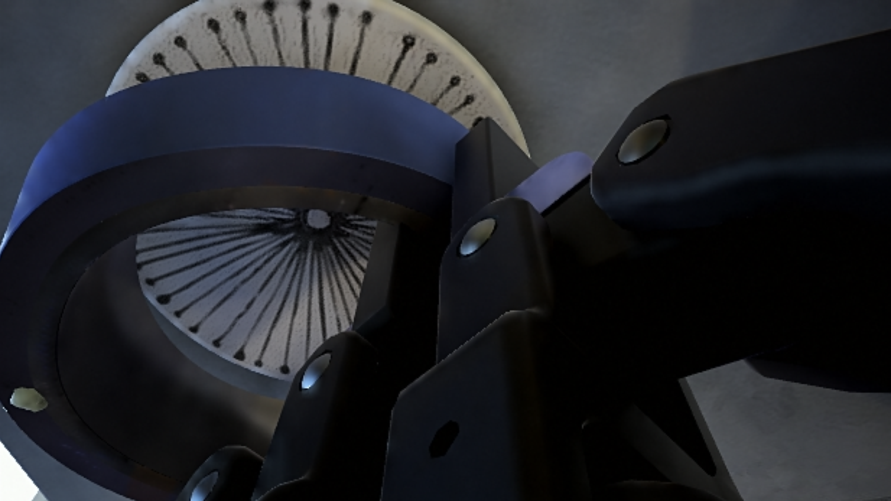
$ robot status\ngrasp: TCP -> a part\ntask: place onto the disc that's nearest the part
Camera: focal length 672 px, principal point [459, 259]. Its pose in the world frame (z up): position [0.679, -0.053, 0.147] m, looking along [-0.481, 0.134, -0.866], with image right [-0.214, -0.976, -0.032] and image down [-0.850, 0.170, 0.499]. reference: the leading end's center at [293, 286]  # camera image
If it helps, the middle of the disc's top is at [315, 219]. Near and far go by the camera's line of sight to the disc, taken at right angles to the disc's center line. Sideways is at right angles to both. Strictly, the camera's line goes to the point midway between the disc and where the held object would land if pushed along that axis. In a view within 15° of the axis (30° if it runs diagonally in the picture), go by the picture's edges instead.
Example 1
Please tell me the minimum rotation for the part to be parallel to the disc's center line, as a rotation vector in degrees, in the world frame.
[-7, 12, 0]

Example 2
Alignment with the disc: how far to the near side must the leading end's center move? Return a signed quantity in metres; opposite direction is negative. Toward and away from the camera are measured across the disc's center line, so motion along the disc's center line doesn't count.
+0.0001

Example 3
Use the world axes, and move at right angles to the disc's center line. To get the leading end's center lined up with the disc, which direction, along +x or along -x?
+x

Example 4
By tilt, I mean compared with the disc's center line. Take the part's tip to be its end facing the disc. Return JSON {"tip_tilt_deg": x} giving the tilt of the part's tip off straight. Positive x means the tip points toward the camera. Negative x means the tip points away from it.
{"tip_tilt_deg": 4}

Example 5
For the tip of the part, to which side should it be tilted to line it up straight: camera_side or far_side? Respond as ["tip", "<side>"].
["tip", "far_side"]

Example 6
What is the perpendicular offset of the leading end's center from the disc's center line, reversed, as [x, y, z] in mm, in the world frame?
[1.3, 1.3, 0.0]

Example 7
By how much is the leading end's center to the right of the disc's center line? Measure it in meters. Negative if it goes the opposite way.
+0.0019

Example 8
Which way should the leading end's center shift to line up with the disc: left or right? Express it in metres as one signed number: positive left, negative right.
+0.0019
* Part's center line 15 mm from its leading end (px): [289, 340]
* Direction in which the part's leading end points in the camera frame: [-0.14, -0.64, 0.76]
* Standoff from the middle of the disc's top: 0.0280 m
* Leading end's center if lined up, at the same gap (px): [285, 282]
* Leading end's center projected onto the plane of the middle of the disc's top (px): [322, 223]
